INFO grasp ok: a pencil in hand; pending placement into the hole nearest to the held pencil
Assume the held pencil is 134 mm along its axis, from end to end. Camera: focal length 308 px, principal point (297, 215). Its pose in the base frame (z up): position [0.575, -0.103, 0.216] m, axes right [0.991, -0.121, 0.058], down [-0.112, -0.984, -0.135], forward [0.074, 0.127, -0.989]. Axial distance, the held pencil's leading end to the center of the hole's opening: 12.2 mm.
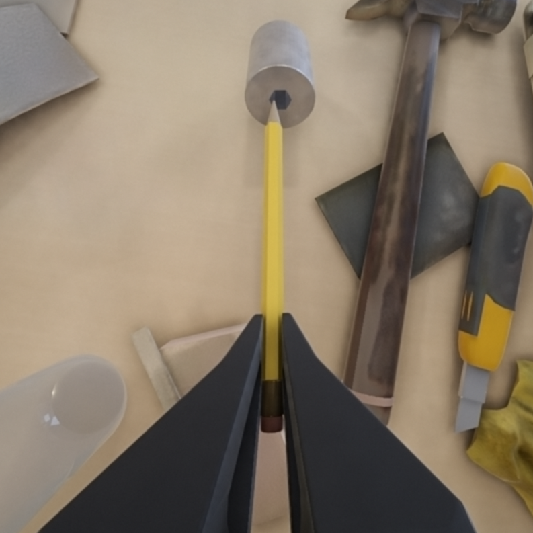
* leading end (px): (273, 101)

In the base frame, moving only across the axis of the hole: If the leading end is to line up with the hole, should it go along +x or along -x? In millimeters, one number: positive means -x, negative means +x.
-2.8

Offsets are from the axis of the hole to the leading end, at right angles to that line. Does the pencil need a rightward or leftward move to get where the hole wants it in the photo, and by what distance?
Rightward, 3.3 mm

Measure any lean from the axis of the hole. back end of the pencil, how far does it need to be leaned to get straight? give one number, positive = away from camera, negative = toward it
-13°

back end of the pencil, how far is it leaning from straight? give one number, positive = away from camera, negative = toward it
+13°
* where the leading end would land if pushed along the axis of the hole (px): (274, 87)

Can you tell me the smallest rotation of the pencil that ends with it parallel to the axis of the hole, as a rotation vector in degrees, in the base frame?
[-13, 1, 0]
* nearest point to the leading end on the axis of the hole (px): (280, 113)

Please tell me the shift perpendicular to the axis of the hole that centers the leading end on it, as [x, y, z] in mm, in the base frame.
[2.8, -3.8, -6.1]
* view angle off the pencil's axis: 45°

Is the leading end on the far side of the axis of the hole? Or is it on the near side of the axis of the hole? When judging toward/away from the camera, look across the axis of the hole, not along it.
near side

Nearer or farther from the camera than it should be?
nearer
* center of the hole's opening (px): (280, 100)
